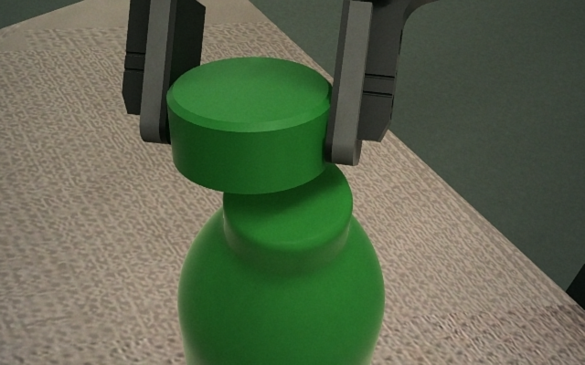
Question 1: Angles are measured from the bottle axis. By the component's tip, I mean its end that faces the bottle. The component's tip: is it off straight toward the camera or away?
Toward, by 18°.
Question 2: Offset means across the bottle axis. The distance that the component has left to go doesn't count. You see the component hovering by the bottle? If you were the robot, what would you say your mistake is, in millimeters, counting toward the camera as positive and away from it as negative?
-5.2 mm
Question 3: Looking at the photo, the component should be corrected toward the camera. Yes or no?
Yes
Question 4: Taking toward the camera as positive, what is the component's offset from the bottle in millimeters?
-5.2 mm
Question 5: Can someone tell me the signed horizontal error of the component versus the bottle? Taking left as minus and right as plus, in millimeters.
-9.5 mm
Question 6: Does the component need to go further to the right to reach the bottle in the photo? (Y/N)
Y
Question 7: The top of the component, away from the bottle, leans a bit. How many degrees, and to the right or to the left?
2° to the left
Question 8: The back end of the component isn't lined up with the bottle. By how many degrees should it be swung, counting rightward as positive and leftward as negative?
+2°
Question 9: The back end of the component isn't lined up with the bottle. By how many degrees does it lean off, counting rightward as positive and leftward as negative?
-2°
